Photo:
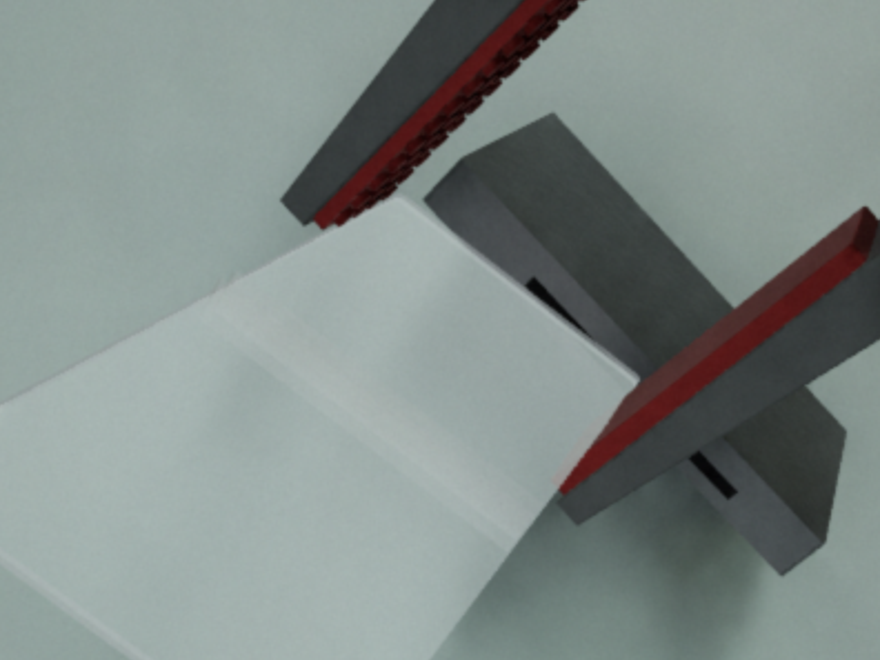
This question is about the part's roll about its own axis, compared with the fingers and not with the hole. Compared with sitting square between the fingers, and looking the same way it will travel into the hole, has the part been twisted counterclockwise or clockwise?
counterclockwise
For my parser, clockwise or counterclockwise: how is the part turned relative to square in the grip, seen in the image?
counterclockwise
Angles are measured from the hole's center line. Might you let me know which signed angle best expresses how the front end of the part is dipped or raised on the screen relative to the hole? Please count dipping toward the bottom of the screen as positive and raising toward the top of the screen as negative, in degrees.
-2°
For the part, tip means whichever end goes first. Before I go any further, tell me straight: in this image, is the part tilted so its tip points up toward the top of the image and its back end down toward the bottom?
Yes
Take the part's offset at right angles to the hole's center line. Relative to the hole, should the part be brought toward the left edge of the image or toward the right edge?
It should be brought toward the right edge.
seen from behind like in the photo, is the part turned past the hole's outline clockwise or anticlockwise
anticlockwise
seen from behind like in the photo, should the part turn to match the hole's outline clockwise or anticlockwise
clockwise
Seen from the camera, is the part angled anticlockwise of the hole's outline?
Yes
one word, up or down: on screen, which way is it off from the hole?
up
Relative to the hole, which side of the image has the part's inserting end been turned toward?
Right
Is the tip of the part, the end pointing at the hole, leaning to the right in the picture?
Yes
